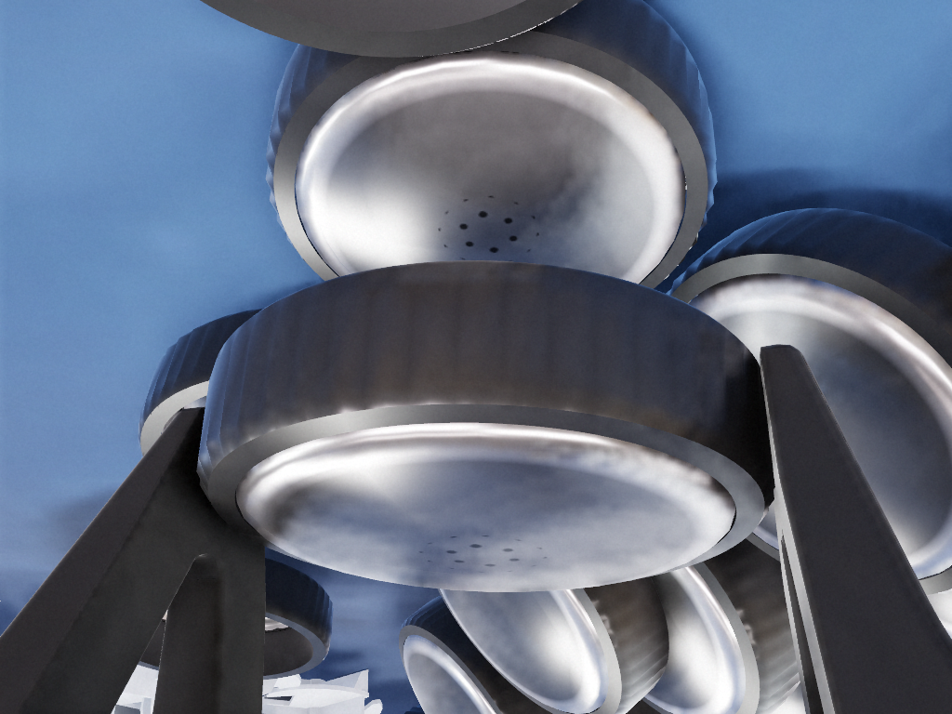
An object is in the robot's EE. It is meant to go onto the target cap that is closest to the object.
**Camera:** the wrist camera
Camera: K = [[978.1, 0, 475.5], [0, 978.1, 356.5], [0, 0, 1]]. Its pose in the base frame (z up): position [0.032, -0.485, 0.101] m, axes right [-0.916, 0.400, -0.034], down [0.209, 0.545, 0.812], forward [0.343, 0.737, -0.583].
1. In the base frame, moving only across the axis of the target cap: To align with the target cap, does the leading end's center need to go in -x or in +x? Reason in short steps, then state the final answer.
Move right ≈ -0.5 mm, along [-0.91, 0.41, 0.00]
Move away from the camera ≈ 2.5 mm, along [0.41, 0.91, 0.00]
x: -0.5 × -0.91 + 2.5 × 0.41 = 1.5 mm
Final answer: +x
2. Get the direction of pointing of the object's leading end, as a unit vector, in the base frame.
[-0.06, -0.12, -0.99]
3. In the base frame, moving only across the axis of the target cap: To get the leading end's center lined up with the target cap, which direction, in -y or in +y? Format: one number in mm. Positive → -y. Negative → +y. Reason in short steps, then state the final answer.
Move right ≈ -0.5 mm, along [-0.91, 0.41, 0.00]
Move away from the camera ≈ 2.5 mm, along [0.41, 0.91, 0.00]
y: -0.5 × 0.41 + 2.5 × 0.91 = 2.1 mm
Final answer: -2.1
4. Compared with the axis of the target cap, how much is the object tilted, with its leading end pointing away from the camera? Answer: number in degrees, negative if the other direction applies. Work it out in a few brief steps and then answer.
Leading end at (487, 405)
10 mm back along its center line: (485, 494)
If it were straight, that would be at (485, 489)
The difference has a component of 6.3 px away from the camera
At about 4.65 px/mm, that's 6.3 / 4.65 = 1.4 mm
Its tail end leans asin(1.4 / 10) = 8° that way, so its leading end points towards the camera
Final answer: -8
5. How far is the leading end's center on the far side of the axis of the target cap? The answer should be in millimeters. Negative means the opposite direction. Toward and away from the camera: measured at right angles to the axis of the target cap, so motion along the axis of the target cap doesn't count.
-2.5
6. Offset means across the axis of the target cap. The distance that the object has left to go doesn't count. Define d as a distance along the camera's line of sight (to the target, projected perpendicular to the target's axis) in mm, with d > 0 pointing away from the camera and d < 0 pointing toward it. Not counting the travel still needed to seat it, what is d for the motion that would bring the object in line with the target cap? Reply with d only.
2.5
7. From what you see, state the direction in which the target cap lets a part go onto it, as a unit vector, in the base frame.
[0.00, 0.00, -1.00]
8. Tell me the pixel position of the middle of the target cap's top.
(488, 233)
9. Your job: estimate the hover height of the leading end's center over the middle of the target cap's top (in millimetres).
27.3
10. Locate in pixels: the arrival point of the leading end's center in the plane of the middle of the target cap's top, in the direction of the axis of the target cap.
(493, 219)
